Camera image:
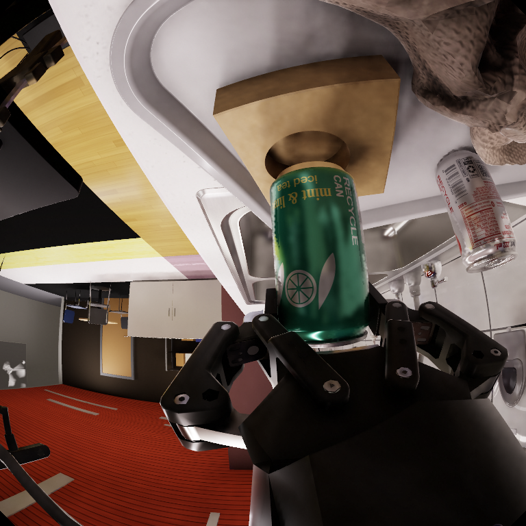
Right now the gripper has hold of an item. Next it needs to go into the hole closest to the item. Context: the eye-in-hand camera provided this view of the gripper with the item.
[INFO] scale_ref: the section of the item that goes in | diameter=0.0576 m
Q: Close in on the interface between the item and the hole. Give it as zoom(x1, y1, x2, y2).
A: zoom(140, 70, 460, 390)
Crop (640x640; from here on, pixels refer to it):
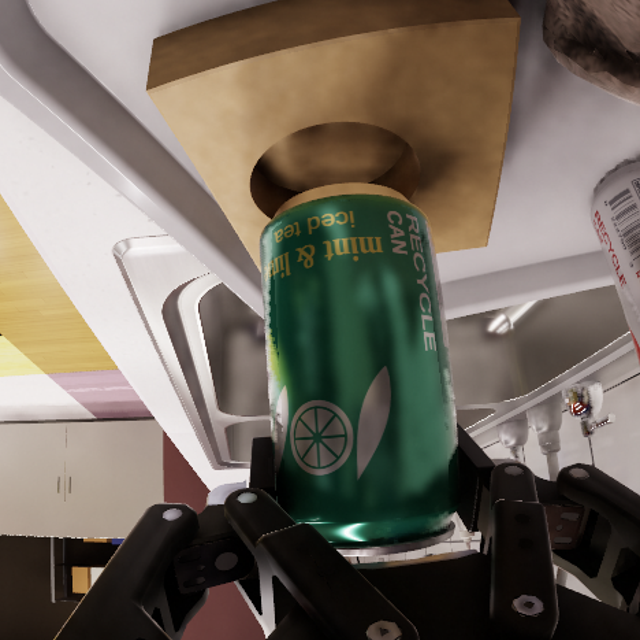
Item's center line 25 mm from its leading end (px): (351,284)
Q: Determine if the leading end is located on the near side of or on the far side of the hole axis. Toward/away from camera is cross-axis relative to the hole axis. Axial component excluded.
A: Far side
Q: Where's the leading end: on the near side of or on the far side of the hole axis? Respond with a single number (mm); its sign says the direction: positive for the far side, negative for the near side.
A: 3
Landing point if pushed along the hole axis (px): (337,189)
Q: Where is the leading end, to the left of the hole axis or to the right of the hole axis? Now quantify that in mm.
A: 0 mm
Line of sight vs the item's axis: 64.9°
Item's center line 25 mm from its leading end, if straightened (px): (352,278)
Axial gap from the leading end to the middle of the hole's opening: 12 mm
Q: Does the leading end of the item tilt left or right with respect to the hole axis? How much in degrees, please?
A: 1.9° right
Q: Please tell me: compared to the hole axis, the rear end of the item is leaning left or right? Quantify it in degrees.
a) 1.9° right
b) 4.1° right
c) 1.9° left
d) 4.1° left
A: c
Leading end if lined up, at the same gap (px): (340,209)
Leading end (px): (342,214)
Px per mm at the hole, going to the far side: 1.8
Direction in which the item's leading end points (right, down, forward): [-0.06, -0.99, 0.11]
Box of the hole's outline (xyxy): [249, 121, 420, 232]
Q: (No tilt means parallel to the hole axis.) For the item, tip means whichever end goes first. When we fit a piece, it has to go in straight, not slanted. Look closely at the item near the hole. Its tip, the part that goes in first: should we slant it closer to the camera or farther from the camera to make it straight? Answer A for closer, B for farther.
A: B
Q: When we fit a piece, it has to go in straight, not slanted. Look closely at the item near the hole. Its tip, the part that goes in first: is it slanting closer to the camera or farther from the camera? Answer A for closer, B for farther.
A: A
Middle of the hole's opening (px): (336,184)
